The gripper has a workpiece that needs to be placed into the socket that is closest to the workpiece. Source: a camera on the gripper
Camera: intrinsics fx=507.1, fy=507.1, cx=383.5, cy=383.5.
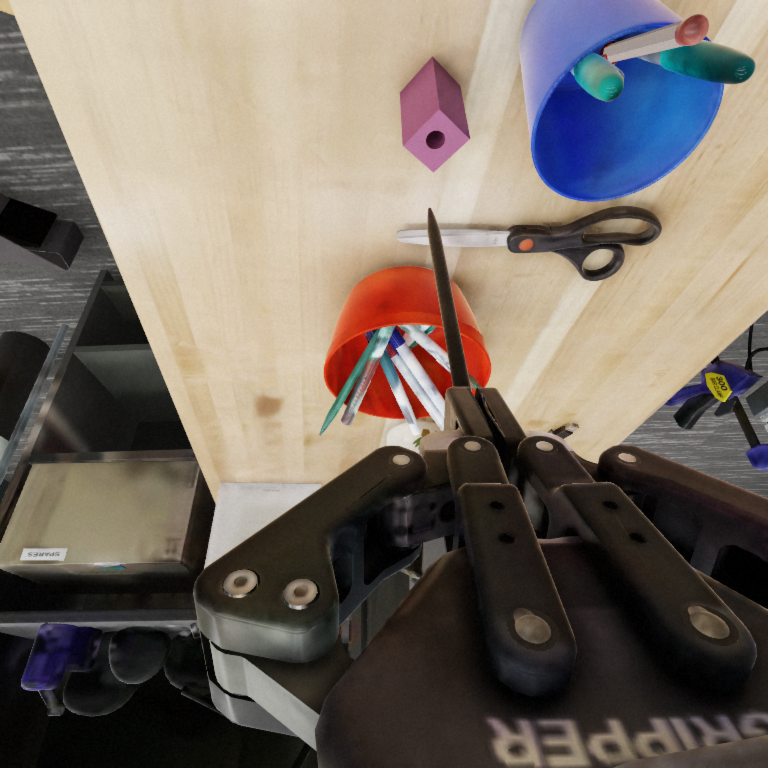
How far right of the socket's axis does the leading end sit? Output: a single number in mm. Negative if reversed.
-6.9

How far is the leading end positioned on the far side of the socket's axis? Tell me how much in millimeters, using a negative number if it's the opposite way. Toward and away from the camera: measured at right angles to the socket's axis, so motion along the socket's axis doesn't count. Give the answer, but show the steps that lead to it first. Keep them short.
Leading end at (429, 208), socket at (435, 140)
Gap along the axis ≈ 42.8 mm
Pushed straight in, it lands at (425, 160)
Its miss has a component of 18.3 px away from the camera
Scale that way ≈ 1.69 px/mm
Offset = 18.3 / 1.69 = 10.8 mm
Final answer: 10.8

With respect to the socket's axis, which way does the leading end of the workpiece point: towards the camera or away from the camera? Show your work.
If it were straight, the workpiece would be seen about 37° from end-on
It's seen about 30° from end-on
Its back end leans 37 - 30 = 7° towards the camera, so its leading end points away from the camera
Final answer: Away

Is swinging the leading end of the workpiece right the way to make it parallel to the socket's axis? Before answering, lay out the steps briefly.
Leading end at (429, 208)
50 mm back along its center line: (440, 266)
If it were straight, that would be at (436, 278)
The difference has a component of 5.1 px right
At about 2.22 px/mm, that's 5.1 / 2.22 = 2.3 mm
Its back end leans asin(2.3 / 50) = 3° that way, so its leading end points left
Final answer: Yes

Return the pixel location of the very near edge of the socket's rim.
(434, 130)

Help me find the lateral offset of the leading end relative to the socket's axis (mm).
12.9
